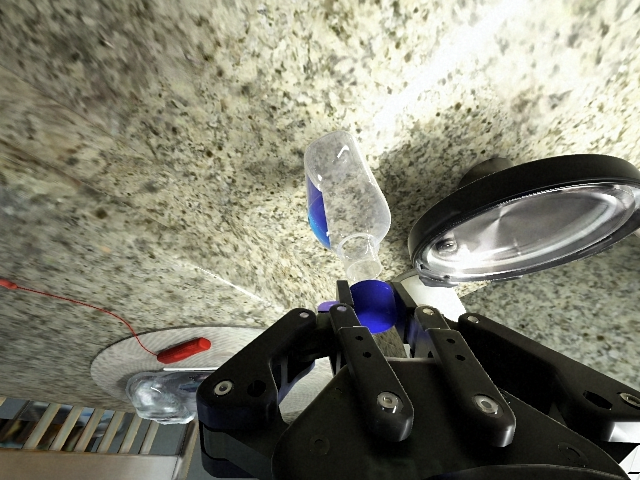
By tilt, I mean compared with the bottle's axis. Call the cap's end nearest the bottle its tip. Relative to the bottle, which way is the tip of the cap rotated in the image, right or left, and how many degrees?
Right, 5.1 degrees
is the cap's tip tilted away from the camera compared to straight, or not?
yes
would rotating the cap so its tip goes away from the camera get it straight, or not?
no
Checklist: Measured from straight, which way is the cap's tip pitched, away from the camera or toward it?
The tip is pitched 4.1° away from the camera.
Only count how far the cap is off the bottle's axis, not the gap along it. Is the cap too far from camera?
Yes
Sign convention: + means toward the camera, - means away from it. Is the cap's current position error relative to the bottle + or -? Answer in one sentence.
The error is -.
